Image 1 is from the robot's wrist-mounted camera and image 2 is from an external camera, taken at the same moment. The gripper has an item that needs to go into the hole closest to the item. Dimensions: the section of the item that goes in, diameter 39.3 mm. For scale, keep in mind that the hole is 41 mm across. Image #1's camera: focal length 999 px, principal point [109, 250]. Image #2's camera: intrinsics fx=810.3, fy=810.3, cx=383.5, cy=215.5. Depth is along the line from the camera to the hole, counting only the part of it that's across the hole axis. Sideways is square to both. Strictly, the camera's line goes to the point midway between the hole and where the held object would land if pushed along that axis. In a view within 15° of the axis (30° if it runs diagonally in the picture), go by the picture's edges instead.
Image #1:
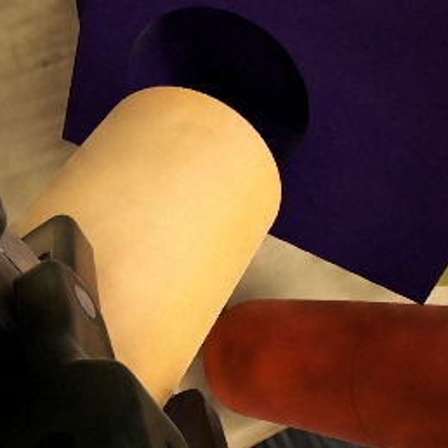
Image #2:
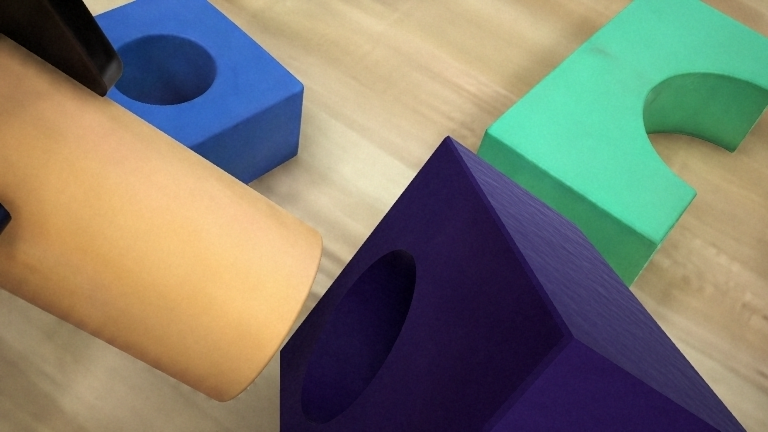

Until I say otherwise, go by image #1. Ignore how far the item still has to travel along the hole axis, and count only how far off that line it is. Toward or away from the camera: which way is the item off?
Away from the camera
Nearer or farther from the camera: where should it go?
nearer
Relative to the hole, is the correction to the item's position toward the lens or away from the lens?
Toward the lens
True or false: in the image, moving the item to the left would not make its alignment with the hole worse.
True
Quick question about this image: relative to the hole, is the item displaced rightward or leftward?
It's displaced rightward.
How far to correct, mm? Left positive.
4.3 mm
